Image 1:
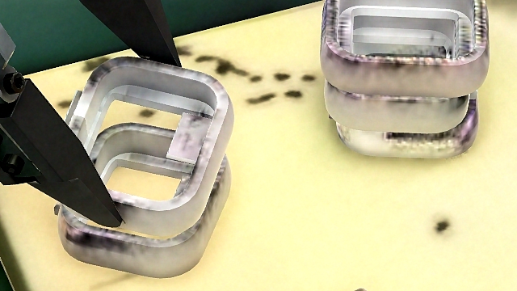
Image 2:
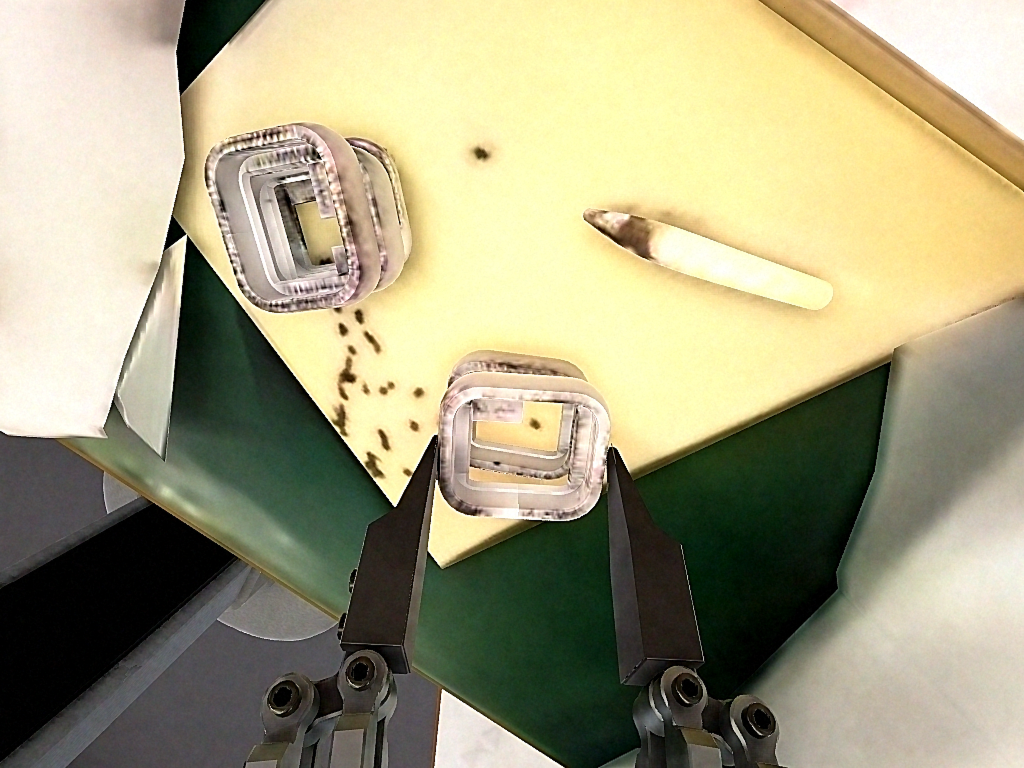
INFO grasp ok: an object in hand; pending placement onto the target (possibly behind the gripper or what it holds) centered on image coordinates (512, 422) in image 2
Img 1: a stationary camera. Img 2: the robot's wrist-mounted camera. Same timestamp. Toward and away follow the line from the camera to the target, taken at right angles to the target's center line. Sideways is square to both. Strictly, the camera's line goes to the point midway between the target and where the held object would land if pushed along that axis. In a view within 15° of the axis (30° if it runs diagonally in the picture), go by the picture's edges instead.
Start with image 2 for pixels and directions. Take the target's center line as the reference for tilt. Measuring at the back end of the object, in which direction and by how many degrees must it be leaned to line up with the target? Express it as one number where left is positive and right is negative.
+11°

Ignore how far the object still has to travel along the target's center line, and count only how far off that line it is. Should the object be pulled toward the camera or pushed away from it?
pushed

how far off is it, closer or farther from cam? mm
closer, 4.7 mm

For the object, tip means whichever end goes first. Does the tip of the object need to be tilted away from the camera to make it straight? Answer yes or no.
no

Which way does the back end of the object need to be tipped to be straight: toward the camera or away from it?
The back end needs to be tipped away from the camera.

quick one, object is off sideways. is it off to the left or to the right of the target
to the right

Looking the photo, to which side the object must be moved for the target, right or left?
Left

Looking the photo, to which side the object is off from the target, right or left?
Right
